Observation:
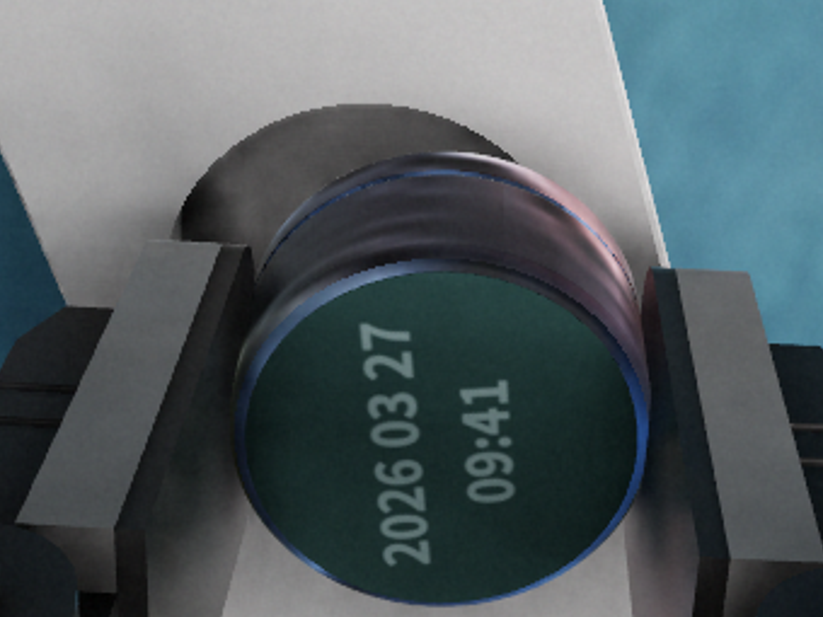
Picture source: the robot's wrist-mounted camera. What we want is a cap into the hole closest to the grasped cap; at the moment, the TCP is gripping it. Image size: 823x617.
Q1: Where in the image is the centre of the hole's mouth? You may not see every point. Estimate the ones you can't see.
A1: (369, 293)

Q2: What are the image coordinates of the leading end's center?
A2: (444, 328)

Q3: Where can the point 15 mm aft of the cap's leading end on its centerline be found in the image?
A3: (442, 440)

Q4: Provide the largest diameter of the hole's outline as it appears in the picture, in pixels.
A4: 409 px

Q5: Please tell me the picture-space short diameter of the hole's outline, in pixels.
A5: 358 px

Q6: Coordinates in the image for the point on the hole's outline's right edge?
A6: (572, 300)

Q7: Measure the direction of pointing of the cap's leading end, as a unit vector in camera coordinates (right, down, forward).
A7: [-0.03, -0.47, 0.88]

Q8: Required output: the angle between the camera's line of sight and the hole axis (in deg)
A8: 28 deg

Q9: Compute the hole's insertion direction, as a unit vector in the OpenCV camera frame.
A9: [-0.04, -0.46, 0.89]

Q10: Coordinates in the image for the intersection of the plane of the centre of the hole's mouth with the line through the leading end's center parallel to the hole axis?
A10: (444, 315)

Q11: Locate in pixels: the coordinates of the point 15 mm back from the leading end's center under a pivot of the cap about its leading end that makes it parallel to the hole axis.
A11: (444, 438)

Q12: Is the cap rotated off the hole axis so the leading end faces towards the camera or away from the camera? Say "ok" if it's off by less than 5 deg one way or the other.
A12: ok

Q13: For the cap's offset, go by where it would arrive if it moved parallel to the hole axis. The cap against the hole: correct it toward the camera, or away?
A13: toward the camera
